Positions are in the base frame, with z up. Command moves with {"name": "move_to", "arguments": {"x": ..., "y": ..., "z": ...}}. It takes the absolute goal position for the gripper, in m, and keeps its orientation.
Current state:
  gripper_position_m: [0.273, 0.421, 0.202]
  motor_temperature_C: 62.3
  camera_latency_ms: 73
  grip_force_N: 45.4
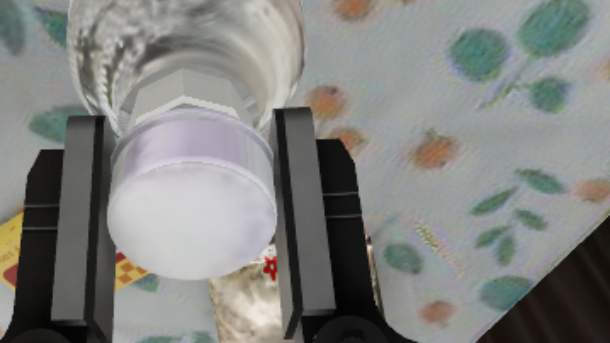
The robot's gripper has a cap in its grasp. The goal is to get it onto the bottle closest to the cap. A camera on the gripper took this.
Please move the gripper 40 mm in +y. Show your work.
Now at [0.273, 0.421, 0.202]
Move by [0.000, 0.040, 0.000]
x: 0.273 + 0.000 = 0.273
y: 0.421 + 0.040 = 0.461
z: 0.202 + 0.000 = 0.202
Final answer: {"name": "move_to", "arguments": {"x": 0.273, "y": 0.461, "z": 0.202}}

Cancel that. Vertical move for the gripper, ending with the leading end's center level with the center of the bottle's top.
{"name": "move_to", "arguments": {"x": 0.273, "y": 0.421, "z": 0.195}}
